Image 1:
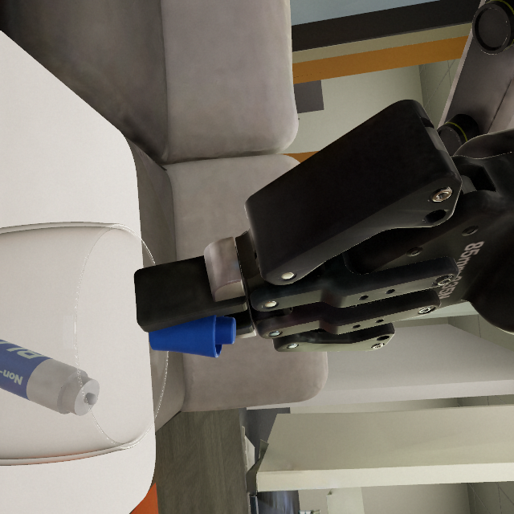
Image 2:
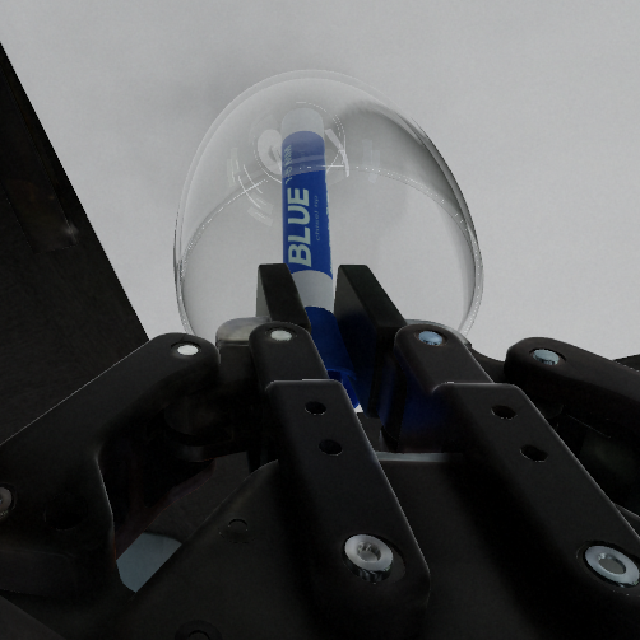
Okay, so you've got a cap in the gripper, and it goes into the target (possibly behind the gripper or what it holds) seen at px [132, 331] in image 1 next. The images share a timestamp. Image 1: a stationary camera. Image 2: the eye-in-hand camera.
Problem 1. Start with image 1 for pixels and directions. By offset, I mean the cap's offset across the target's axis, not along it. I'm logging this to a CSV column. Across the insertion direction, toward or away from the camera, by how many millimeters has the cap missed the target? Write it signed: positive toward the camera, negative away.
5

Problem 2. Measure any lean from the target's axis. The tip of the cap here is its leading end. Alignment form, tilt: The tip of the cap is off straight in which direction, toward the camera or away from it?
The tip is off straight by 3° toward the camera.

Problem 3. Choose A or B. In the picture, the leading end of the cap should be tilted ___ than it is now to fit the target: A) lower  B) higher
A
